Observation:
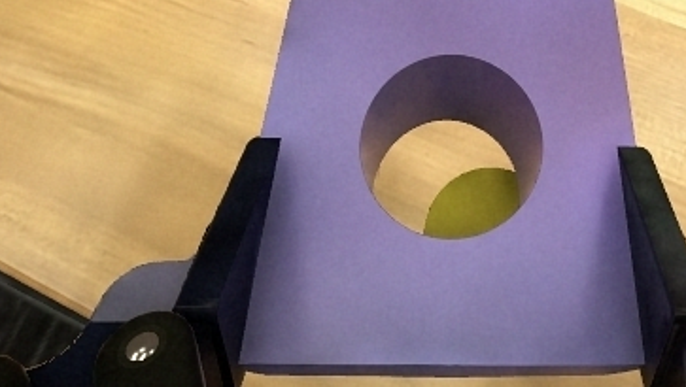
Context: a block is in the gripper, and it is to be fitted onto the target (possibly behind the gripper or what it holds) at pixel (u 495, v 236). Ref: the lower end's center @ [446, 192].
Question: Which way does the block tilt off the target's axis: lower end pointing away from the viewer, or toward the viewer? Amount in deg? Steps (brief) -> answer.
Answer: If it were straight, the block would be seen about 19° from end-on
It's seen about 15° from end-on
Its rear end leans 19 - 15 = 4° toward the viewer, so its lower end points away from the viewer
Answer: away, 4°
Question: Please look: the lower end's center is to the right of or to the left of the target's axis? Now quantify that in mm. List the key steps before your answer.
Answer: Lower end at [446, 192], target at [495, 236]
Gap along the axis ≈ 16.4 mm
Pushed straight on, it lands at [443, 213]
Its miss has a component of 56.4 px to the left
Scale that way ≈ 3.74 px/mm
Offset = 56.4 / 3.74 = 15.1 mm
Answer: left, 15.1 mm
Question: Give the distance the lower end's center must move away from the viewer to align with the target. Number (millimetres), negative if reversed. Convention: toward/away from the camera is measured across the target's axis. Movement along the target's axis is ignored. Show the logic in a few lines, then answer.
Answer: Lower end at [446, 192], target at [495, 236]
Gap along the axis ≈ 16.4 mm
Pushed straight on, it lands at [443, 213]
Its miss has a component of 8.6 px away from the viewer
Scale that way ≈ 3.83 px/mm
Offset = 8.6 / 3.83 = 2.2 mm
Answer: -2.2
